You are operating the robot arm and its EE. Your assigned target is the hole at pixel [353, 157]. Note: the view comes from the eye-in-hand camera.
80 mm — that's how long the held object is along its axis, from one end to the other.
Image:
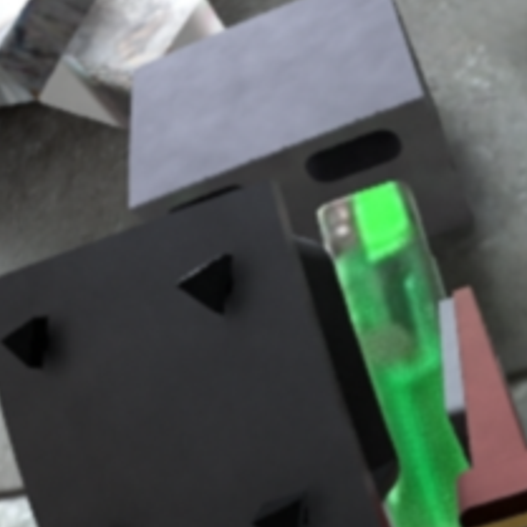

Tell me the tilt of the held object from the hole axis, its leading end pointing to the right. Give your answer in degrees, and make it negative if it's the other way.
0
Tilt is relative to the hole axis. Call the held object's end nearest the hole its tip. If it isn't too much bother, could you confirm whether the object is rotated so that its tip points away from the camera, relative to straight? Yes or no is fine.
No
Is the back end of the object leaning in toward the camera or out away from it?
away
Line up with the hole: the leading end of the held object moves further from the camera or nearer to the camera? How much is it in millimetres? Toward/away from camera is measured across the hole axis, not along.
further, 15.8 mm
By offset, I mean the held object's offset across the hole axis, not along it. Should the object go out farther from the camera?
Yes
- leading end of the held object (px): (364, 202)
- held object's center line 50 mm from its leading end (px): (423, 418)
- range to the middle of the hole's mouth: 18.8 cm
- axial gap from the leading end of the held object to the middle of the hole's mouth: 25.5 mm
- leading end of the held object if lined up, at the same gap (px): (373, 237)
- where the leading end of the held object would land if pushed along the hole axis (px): (344, 118)
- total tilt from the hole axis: 7°
